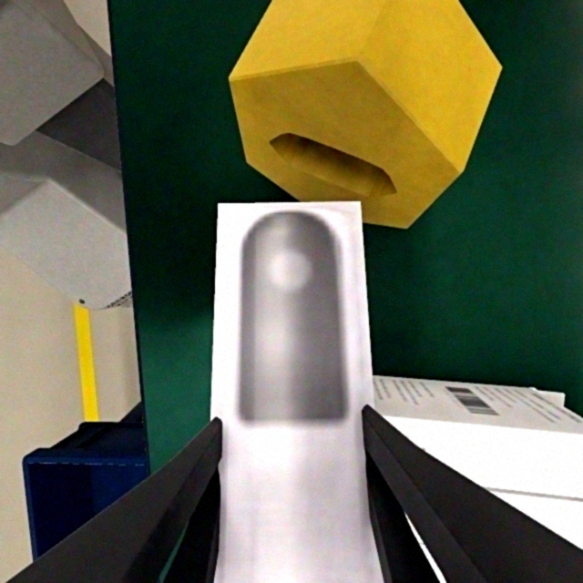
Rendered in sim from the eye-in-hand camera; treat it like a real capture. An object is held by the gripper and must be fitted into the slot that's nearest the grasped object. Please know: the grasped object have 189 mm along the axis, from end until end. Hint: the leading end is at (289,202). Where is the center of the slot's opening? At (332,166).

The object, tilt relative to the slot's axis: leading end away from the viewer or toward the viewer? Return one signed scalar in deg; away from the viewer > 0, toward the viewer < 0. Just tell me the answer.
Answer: +6
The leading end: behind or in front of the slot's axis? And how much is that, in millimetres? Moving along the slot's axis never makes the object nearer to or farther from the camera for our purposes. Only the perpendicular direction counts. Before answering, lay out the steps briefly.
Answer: Leading end at (289,202), slot at (332,166)
Gap along the axis ≈ 23.6 mm
Pushed straight in, it lands at (313,151)
Its miss has a component of 5.0 px toward the viewer
Scale that way ≈ 1.47 px/mm
Offset = 5.0 / 1.47 = 3.4 mm
Final answer: In front, 3.4 mm
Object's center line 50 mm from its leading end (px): (291,335)
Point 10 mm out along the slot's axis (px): (322,187)
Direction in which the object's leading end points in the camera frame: [-0.02, -0.98, 0.21]
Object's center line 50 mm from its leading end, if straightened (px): (231,323)
